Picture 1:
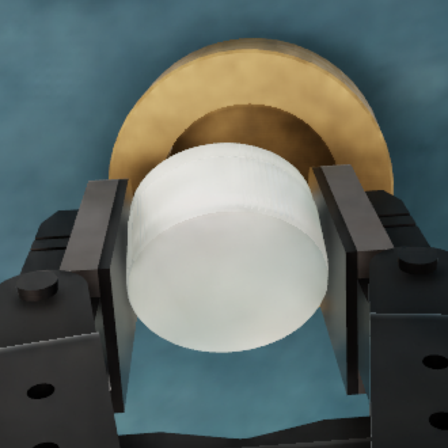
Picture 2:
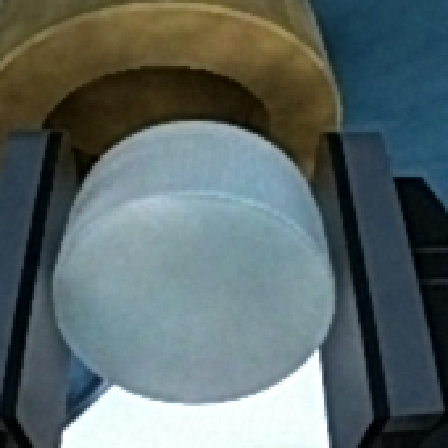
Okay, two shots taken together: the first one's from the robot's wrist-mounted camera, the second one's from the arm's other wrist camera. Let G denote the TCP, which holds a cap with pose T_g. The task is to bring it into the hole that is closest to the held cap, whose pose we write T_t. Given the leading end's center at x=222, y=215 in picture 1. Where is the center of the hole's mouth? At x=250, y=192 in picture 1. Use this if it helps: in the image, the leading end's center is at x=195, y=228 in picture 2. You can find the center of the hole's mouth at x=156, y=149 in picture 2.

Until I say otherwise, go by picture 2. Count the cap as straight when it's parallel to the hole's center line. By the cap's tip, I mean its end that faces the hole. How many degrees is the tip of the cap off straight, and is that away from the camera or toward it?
24°, away from the camera
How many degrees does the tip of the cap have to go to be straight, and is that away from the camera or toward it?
24°, toward the camera
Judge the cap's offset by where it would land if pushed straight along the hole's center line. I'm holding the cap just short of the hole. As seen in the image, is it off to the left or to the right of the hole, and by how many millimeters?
To the right, 4.0 mm
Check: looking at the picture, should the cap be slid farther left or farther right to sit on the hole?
Farther left
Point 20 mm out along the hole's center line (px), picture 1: x=244, y=228
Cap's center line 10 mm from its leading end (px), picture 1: x=226, y=257
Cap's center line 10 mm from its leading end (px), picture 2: x=194, y=277
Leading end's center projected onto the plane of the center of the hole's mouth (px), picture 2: x=185, y=147
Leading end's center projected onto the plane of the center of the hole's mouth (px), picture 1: x=227, y=192
